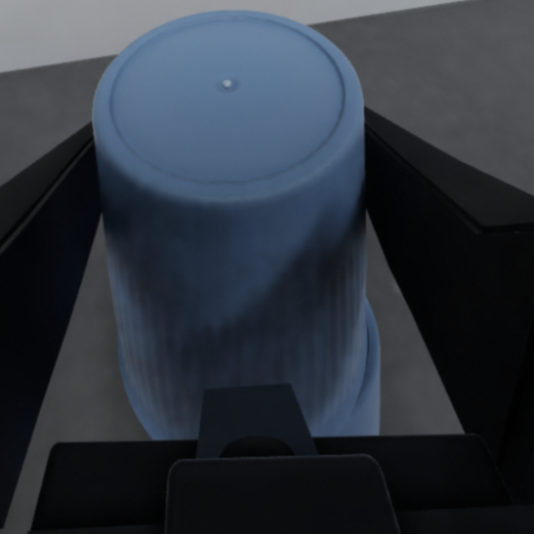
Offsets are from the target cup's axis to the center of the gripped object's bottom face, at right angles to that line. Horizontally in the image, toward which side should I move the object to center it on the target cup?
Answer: The right.
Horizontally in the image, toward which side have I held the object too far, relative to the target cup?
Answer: The left.
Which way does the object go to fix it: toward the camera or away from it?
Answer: Away from the camera, 3 mm.
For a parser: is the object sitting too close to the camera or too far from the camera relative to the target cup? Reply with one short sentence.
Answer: It is too close to the camera.
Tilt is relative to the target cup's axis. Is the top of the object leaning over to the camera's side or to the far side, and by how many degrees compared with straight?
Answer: To the camera's side, 2 degrees.
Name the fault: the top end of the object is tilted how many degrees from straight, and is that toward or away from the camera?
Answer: 2 degrees toward the camera
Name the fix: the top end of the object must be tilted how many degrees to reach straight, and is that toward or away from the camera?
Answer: 2 degrees away from the camera
